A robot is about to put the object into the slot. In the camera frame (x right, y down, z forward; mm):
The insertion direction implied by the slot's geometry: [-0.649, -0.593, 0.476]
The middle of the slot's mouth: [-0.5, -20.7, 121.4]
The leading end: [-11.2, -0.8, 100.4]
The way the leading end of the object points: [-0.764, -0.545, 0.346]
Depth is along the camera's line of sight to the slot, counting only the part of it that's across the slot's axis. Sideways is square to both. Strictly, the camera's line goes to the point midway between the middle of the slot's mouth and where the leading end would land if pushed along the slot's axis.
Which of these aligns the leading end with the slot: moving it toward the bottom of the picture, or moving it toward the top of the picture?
up
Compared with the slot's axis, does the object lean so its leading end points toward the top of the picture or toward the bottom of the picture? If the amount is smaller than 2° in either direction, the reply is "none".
down
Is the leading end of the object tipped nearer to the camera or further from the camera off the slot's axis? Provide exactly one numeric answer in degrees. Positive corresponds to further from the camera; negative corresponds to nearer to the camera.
-8
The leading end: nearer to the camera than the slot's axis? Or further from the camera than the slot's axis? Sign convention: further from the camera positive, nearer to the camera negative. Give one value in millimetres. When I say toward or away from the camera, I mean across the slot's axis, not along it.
-16.7
